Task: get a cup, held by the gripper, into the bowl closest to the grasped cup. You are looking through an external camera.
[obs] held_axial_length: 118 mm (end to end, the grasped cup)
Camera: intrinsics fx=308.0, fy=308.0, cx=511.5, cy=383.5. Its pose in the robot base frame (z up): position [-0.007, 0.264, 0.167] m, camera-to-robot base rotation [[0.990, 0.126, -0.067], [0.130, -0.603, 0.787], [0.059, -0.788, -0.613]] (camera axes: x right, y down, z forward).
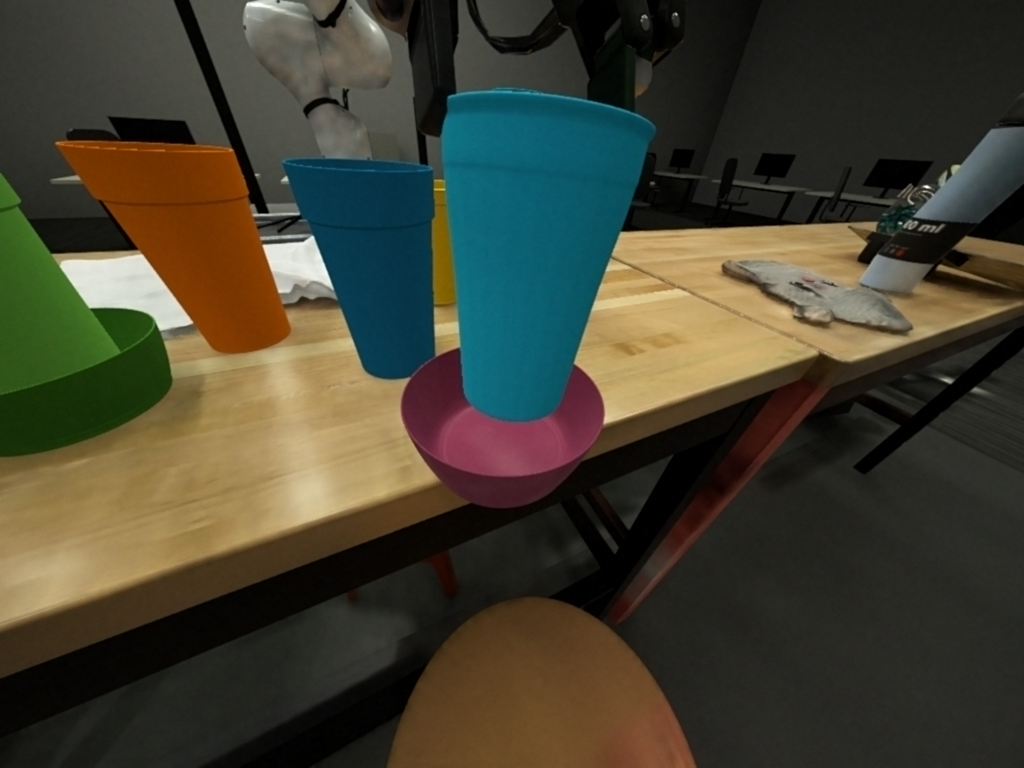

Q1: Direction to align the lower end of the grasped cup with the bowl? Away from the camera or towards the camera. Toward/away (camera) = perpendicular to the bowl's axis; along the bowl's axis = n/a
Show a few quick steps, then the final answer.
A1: Bottom at [512, 393], bowl at [504, 392]
Gap along the axis ≈ 8.1 mm
Pushed straight in, it lands at [511, 404]
Its miss has a component of 11.4 px towards the camera
Scale that way ≈ 1.1 px/mm
Offset = 11.4 / 1.1 = 10.4 mm
Final answer: away
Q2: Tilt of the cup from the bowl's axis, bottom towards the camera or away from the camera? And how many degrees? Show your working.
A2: If it were straight, the cup would be seen about 50° from end-on
It's seen about 56° from end-on
Its top leans 56 - 50 = 6° away from the camera, so its bottom points towards the camera
Final answer: 6° towards
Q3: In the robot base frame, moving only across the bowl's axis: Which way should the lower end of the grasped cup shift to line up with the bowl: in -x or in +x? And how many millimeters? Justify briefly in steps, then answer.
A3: Move right ≈ -4.7 mm, along [1.00, 0.10, 0.00]
Move away from the camera ≈ 10.3 mm, along [-0.10, 1.00, 0.00]
x: -4.7 × 1.0 + 10.3 × -0.1 = -5.7 mm
Final answer: 5.7 mm -x
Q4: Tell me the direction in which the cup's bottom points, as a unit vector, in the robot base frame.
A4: [-0.03, -0.10, -0.99]
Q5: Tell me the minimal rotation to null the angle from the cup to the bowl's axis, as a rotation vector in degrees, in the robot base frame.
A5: [6, -1, 0]
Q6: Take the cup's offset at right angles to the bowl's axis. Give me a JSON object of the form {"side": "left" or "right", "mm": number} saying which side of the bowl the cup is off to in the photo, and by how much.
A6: {"side": "right", "mm": 4.7}
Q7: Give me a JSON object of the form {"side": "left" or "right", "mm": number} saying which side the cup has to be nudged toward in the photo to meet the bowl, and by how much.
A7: {"side": "left", "mm": 4.7}
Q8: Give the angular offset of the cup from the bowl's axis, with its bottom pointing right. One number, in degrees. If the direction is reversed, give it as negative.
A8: -2
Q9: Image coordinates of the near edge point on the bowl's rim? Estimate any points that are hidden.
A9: [497, 475]
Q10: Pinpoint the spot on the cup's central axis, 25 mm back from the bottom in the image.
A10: [517, 354]
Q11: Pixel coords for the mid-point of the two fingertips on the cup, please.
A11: [535, 170]
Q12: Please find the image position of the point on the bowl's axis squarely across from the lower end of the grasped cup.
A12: [505, 382]
